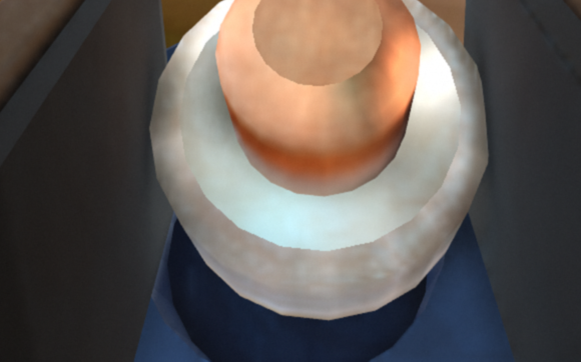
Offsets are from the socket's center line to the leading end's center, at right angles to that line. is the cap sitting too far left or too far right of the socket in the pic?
too far right
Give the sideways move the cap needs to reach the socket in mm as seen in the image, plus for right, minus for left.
-3.7 mm
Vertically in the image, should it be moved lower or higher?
Lower
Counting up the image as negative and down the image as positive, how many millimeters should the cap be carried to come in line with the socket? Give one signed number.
+2.9 mm
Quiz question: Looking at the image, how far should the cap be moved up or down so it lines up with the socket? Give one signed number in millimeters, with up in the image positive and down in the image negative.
-2.9 mm
